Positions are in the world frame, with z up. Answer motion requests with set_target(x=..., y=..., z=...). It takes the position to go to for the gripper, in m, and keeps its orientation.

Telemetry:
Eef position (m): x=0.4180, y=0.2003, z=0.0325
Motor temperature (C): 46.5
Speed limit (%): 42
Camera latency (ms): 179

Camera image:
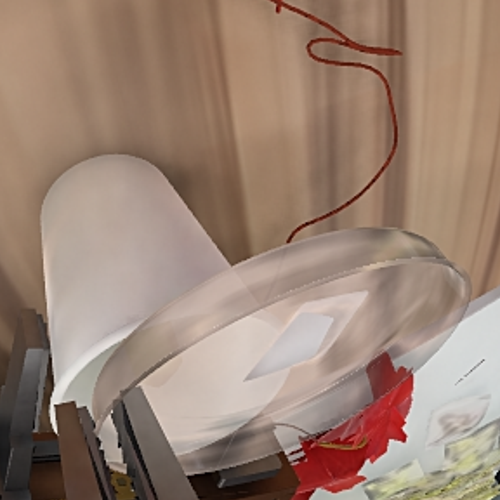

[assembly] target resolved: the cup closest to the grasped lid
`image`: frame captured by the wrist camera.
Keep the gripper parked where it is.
set_target(x=0.4180, y=0.2003, z=0.0325)

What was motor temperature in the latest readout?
46.5 C
